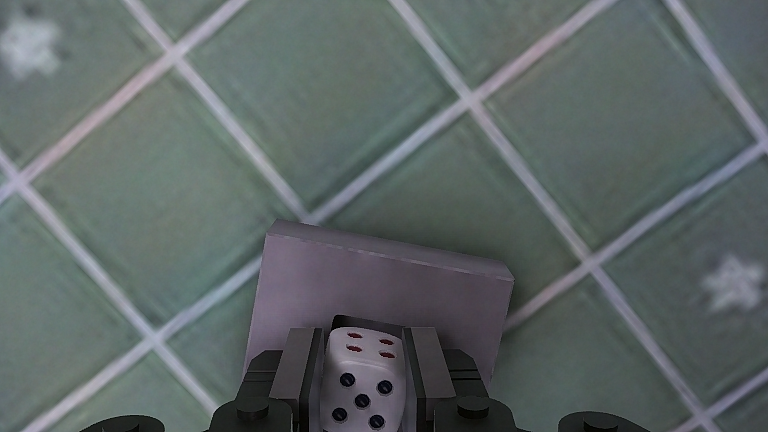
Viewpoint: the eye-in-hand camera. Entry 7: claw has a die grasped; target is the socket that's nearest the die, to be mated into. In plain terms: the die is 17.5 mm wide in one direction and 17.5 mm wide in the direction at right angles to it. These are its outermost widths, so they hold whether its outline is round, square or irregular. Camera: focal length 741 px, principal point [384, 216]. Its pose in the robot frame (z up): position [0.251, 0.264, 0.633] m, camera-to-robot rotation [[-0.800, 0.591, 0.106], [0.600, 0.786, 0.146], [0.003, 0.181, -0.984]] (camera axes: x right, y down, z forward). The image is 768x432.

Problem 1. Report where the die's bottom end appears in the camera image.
[362, 364]
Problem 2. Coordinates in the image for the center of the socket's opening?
[374, 369]
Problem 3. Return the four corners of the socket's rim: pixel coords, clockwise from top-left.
[334, 313], [433, 331], [413, 424], [316, 406]
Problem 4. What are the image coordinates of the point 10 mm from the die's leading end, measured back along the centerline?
[362, 384]
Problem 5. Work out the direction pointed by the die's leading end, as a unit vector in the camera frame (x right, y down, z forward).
[-0.02, -0.23, 0.97]
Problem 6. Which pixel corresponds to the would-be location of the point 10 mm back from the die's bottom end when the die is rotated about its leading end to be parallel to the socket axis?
[361, 382]
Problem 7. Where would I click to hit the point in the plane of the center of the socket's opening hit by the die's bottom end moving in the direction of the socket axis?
[362, 362]
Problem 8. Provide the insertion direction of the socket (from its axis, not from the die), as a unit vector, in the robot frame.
[0.00, 0.00, -1.00]
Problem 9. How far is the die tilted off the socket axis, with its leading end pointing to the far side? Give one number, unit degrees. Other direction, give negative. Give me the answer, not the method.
-3
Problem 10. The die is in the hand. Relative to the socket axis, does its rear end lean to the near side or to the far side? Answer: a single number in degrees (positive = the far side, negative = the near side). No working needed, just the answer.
3
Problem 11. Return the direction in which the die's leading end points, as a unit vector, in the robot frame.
[-0.01, -0.05, -1.00]
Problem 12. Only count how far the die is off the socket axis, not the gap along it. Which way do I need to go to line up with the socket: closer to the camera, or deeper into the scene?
Deeper into the scene.
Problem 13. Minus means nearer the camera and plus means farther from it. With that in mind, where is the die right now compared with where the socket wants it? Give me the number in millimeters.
-1.6 mm
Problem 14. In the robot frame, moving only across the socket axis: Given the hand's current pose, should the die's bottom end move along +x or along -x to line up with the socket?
-x
